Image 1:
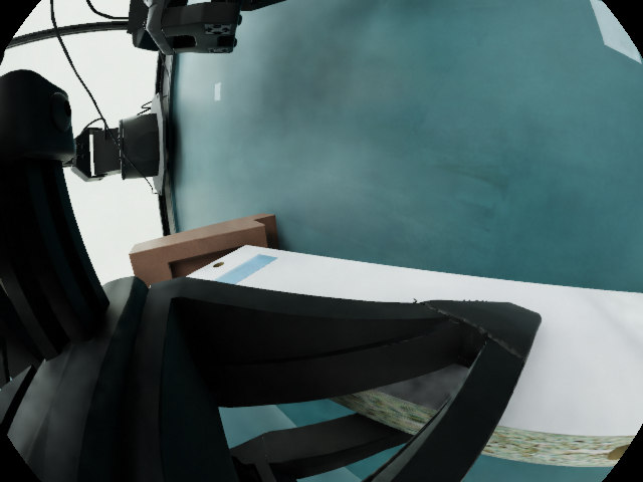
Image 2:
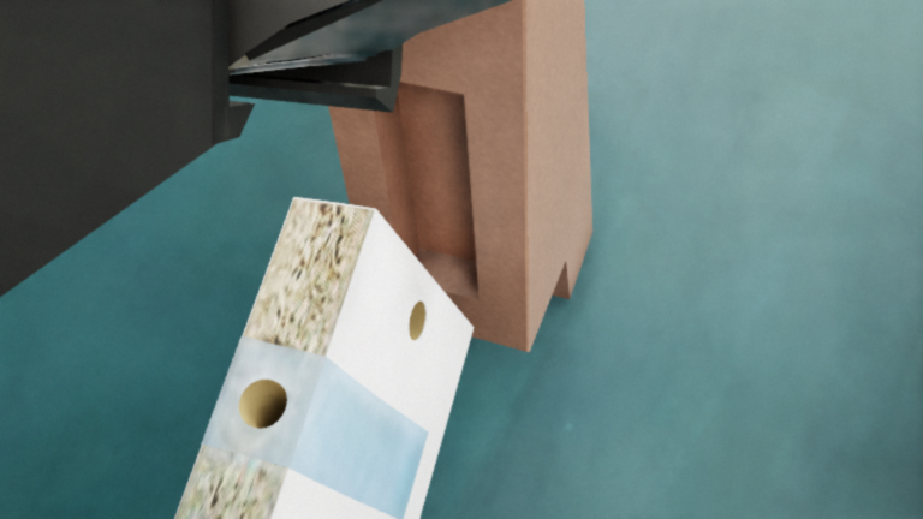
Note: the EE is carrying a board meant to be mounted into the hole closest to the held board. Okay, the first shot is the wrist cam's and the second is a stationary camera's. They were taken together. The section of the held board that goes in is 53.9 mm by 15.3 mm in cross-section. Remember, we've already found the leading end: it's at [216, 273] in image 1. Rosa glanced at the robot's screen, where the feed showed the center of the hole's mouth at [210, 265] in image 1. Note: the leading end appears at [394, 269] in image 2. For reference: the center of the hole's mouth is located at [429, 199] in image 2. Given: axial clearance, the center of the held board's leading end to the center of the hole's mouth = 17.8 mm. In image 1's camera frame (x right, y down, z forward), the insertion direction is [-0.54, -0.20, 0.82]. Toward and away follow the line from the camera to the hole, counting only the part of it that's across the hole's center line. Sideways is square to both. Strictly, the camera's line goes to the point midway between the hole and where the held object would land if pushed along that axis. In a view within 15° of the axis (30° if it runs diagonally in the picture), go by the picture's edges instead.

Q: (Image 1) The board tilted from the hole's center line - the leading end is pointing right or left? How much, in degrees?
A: 19° left

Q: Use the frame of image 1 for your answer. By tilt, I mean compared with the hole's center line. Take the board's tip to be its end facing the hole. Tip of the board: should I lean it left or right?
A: Right.

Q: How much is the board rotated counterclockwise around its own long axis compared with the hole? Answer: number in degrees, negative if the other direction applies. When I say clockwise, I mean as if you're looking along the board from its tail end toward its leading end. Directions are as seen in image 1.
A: 8

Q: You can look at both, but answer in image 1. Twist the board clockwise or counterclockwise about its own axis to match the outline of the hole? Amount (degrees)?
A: 8° clockwise

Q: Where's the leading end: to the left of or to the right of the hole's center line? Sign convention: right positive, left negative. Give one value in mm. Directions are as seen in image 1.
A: 0.9

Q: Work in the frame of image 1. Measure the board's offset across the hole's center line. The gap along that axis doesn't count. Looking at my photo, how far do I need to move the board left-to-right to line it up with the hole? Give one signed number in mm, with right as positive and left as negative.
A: -0.9 mm
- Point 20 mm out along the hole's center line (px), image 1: [215, 275]
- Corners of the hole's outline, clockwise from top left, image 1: [167, 262], [247, 244], [251, 268], [174, 287]
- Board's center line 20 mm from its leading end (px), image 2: [361, 371]
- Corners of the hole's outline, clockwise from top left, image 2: [367, 75], [463, 94], [479, 300], [402, 280]
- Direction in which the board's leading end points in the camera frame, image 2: [0.27, -0.90, 0.33]
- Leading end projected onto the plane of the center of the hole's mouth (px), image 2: [430, 202]
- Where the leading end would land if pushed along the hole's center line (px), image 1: [211, 265]
